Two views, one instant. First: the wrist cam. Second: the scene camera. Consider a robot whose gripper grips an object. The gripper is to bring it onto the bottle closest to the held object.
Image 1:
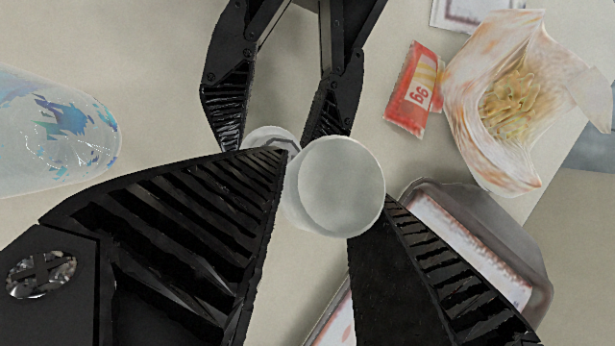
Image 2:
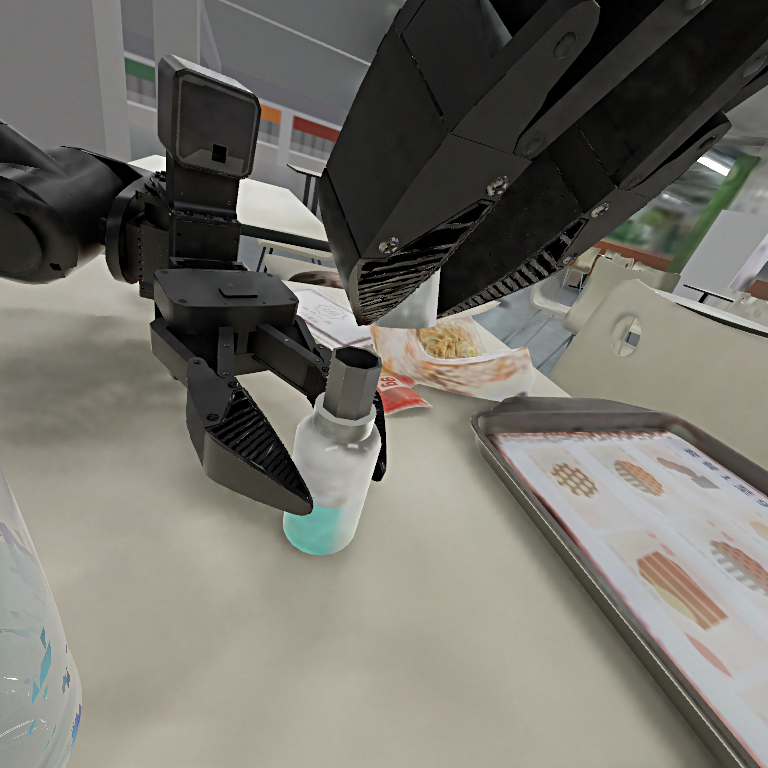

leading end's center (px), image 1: x=311, y=192
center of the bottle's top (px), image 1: x=280, y=162
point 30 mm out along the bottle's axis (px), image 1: x=293, y=168
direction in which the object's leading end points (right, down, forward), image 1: [-0.29, 0.17, 0.94]
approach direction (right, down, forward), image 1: [-0.25, -0.11, 0.96]
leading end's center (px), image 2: x=400, y=322
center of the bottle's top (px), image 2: x=357, y=357
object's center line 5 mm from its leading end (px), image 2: x=401, y=309
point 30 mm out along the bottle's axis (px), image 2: x=373, y=284
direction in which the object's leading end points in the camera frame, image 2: [-0.03, 0.95, 0.32]
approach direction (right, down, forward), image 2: [-0.23, 0.84, 0.48]
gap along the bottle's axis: 18 mm
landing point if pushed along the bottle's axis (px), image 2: x=389, y=362
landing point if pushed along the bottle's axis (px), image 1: x=300, y=185
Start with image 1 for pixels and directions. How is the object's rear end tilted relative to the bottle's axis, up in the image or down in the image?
up
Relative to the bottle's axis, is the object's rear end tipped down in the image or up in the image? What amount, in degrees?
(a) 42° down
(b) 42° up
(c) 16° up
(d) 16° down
c
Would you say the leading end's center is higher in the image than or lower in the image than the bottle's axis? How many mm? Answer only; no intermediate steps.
lower, 10 mm
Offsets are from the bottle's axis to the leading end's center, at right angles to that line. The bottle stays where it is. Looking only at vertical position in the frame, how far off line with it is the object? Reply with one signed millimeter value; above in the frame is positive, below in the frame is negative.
-10 mm
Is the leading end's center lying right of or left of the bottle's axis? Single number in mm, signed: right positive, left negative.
9
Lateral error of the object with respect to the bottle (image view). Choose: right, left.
Right
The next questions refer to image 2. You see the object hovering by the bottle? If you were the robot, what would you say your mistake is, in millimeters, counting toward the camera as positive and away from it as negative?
-3 mm
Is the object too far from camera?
Yes
